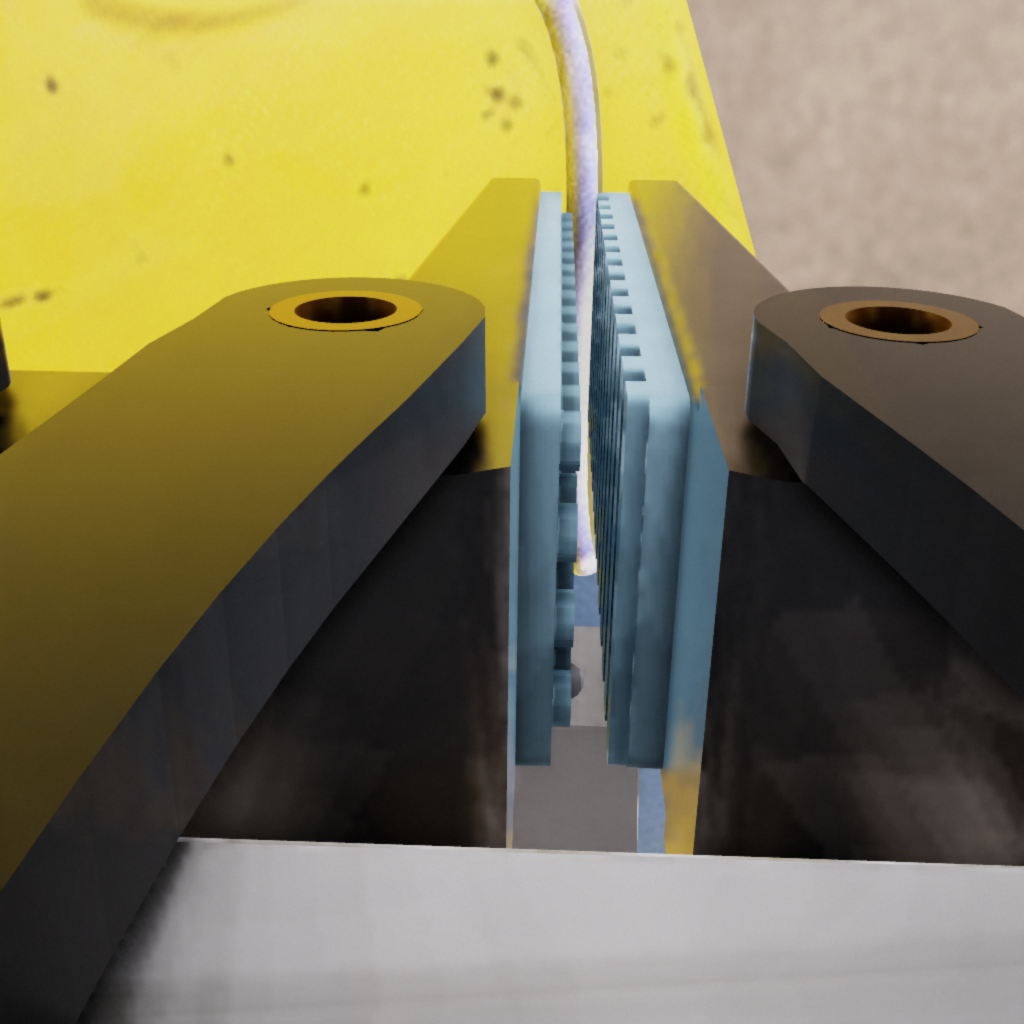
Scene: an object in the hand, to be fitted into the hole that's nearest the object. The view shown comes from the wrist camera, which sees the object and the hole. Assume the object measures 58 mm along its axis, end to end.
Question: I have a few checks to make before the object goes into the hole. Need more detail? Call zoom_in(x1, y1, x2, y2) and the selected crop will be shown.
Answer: zoom_in(380, 280, 930, 830)
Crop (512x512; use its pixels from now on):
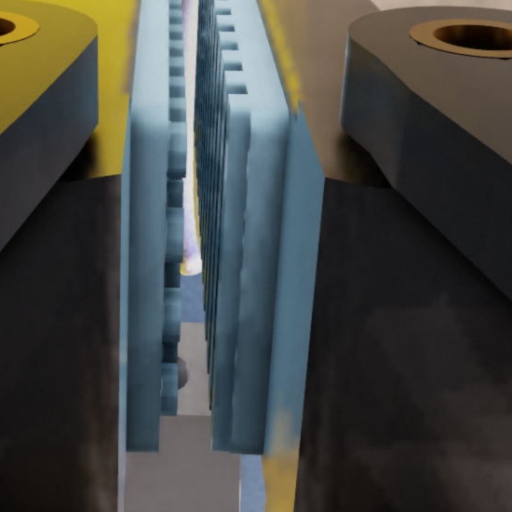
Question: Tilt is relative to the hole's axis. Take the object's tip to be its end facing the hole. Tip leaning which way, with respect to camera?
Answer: Toward the camera.
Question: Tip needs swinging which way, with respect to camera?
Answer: Away from the camera.
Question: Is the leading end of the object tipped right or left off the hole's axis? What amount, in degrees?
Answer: left, 1°
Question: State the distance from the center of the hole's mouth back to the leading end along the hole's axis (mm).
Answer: 20.3 mm
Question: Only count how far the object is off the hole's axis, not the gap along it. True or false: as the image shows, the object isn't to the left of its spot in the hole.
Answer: True
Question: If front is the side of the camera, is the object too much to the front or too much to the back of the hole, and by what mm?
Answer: Too much to the front, 4.1 mm.
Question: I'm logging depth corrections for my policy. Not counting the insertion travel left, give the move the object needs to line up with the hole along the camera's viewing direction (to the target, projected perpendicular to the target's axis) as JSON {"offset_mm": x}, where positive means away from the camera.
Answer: {"offset_mm": 4.1}
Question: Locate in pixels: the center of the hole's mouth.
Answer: (159, 373)
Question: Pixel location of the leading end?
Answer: (190, 271)
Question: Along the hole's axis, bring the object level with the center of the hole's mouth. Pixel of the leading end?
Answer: (193, 395)
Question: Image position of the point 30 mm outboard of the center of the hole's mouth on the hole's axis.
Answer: (149, 183)
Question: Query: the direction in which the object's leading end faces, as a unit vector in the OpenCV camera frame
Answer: [0.04, 0.90, 0.42]
